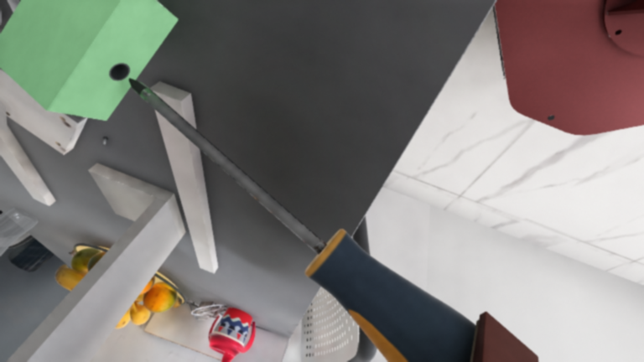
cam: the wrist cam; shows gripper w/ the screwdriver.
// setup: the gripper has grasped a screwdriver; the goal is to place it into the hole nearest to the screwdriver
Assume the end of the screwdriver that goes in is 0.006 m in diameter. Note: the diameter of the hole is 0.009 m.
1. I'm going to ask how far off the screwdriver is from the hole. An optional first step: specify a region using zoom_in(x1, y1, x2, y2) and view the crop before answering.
zoom_in(80, 40, 180, 140)
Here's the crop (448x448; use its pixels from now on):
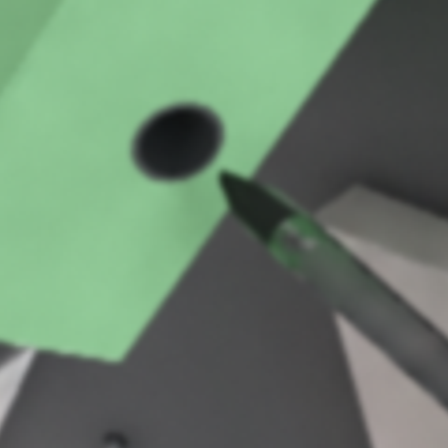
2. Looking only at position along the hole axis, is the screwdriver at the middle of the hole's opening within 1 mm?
No
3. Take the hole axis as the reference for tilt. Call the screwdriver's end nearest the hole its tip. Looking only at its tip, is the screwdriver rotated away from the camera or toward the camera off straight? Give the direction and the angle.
Away from the camera, 4°
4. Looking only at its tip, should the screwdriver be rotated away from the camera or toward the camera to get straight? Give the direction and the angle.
Toward the camera, 4°
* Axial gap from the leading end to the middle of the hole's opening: 6.3 mm
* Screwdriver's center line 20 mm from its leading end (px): (344, 282)
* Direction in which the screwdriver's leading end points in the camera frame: [-0.76, -0.64, 0.11]
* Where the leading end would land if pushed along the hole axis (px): (185, 139)
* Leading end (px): (224, 174)
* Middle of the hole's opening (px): (179, 143)
